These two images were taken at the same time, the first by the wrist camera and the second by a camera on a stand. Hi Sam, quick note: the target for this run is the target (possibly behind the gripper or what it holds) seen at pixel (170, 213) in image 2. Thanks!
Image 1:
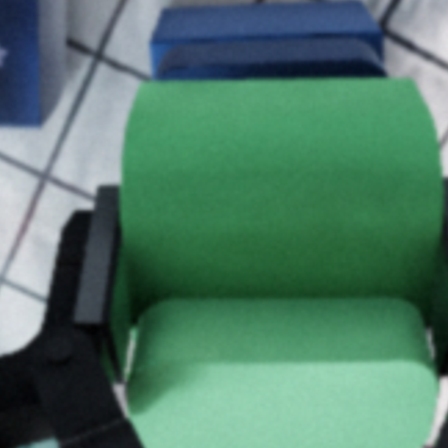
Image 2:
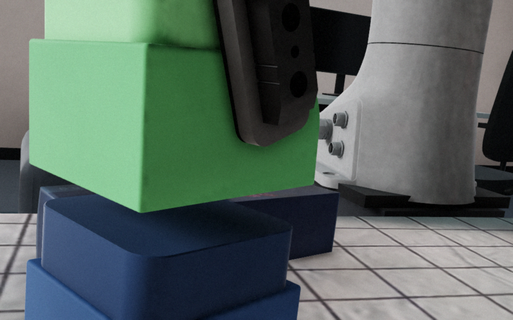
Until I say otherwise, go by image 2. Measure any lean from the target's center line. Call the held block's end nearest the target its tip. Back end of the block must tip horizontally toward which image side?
Right

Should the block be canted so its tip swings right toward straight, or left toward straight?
Left
